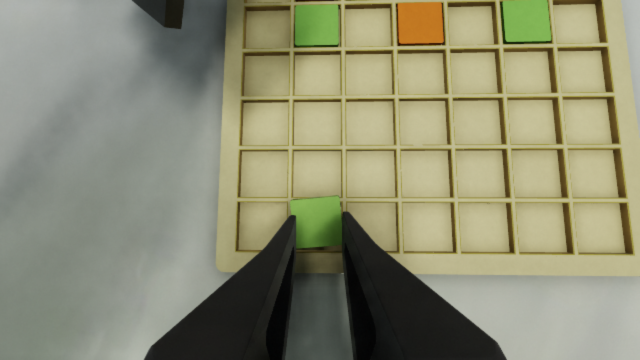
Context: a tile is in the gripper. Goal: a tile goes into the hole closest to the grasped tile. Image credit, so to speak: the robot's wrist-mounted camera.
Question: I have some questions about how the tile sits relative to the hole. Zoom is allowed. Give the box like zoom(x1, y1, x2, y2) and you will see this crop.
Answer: zoom(270, 170, 380, 280)
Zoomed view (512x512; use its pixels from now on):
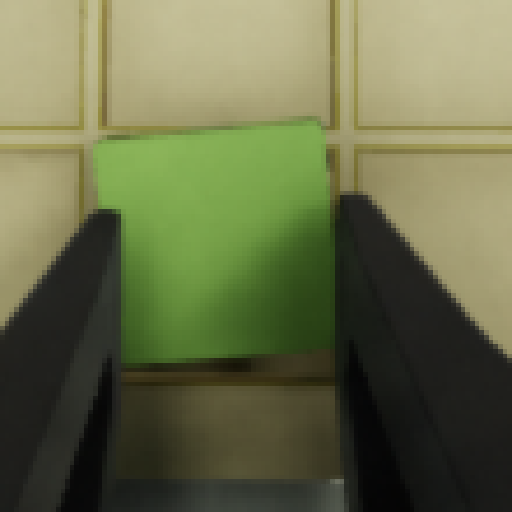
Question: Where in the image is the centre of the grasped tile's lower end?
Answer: (220, 236)
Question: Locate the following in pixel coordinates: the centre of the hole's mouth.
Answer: (217, 264)
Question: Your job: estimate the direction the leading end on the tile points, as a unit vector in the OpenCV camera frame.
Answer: [0.05, -0.09, 0.99]
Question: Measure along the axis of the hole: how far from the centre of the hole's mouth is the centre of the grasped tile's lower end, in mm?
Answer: Can't tell exactly from nearly end-on: roughly 0 to 9 mm. A side view would help.
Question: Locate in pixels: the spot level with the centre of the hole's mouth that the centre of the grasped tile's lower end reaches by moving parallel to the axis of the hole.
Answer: (221, 234)
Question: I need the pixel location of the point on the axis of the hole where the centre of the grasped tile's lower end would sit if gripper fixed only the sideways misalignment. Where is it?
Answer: (216, 267)
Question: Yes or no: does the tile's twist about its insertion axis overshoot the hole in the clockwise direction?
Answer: No
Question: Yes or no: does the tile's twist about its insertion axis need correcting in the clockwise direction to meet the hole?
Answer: Yes
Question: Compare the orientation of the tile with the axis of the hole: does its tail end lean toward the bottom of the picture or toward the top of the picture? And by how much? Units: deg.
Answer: Unclear from this view: probably between 5.0° up and 27.0° down. A closer look or another angle would help.
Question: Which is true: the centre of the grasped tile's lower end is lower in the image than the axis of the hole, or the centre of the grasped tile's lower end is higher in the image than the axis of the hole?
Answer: Higher
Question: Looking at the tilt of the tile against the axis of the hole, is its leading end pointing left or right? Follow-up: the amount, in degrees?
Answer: Hard to tell from this view: somewhere between 8.0° left and 24.0° right. A closer look or another angle would help.
